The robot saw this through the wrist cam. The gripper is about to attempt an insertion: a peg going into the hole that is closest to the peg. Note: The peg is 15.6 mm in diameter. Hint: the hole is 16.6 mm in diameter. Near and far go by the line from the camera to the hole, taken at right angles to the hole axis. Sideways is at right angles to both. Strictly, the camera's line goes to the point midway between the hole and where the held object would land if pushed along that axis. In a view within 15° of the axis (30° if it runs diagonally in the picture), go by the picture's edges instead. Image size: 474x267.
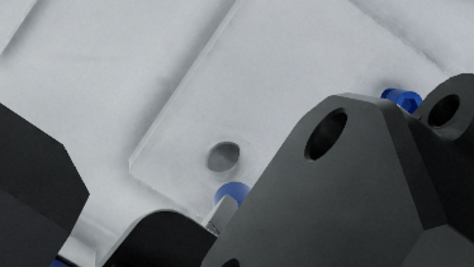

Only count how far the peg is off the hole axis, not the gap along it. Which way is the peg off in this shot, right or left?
It's off to the left.
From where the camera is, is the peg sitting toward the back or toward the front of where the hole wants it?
back
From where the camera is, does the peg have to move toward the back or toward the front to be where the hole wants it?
front
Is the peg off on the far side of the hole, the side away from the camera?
Yes
